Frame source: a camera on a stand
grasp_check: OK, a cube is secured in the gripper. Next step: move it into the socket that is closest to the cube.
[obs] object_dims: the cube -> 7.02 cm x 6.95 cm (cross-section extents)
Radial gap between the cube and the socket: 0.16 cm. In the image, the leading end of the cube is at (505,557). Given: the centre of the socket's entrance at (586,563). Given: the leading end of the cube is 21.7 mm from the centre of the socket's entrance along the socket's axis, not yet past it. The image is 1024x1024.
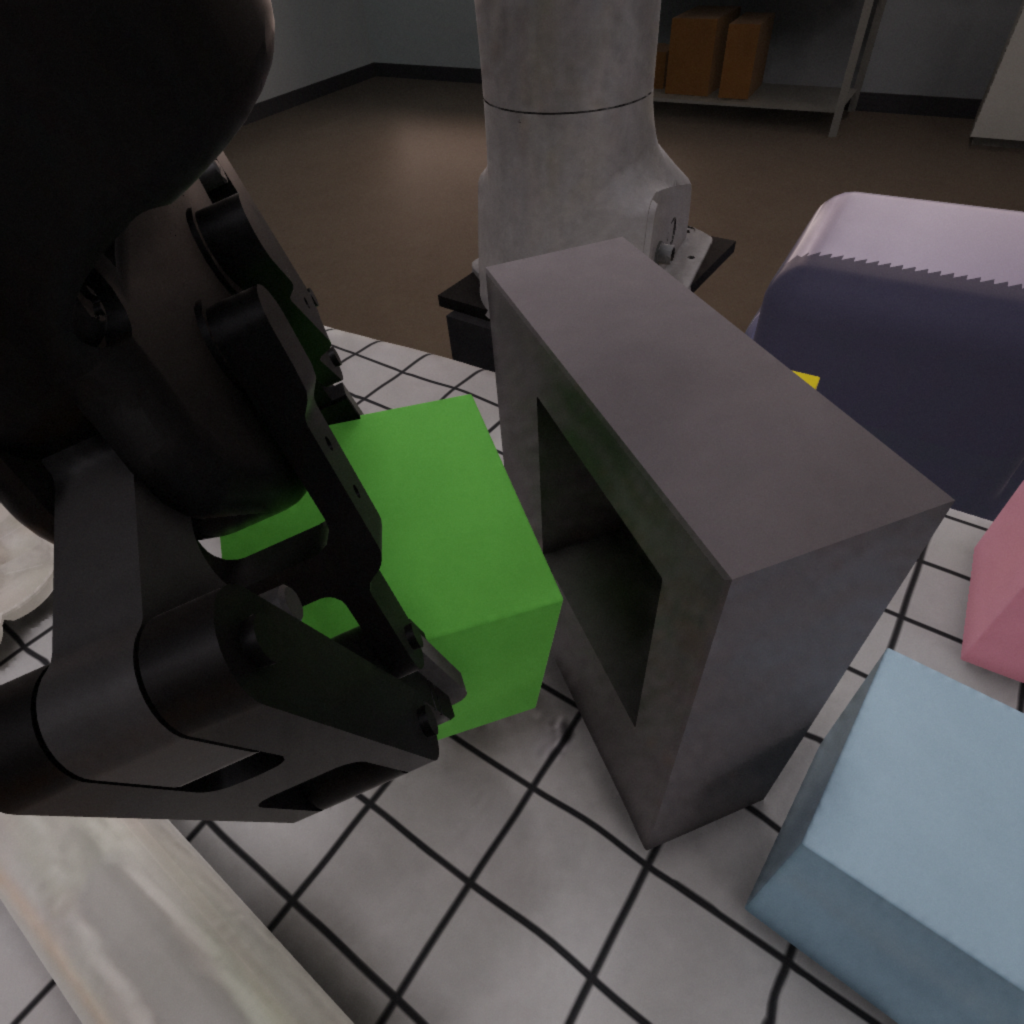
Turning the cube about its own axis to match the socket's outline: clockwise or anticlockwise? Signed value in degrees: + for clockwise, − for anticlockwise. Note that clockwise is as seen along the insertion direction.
-9

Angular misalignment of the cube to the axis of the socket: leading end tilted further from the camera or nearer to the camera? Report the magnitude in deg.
Further, 3 degrees

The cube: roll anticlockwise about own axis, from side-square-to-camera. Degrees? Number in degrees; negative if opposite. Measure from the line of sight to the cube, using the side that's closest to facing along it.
31

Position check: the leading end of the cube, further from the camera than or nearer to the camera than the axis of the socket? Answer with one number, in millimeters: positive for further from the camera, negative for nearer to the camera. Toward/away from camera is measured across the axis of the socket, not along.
5.0

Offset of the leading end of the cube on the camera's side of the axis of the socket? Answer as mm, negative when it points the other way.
-5.0

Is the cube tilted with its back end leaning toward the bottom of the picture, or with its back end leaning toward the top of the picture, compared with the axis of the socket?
Up

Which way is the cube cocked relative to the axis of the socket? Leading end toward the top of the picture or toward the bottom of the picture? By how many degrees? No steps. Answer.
Down, 3 degrees
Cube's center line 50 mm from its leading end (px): (336,602)
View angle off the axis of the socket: 74 degrees
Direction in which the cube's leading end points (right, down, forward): [0.94, -0.23, 0.24]
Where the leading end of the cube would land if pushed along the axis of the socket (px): (572,535)
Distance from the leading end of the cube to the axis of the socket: 10.4 mm
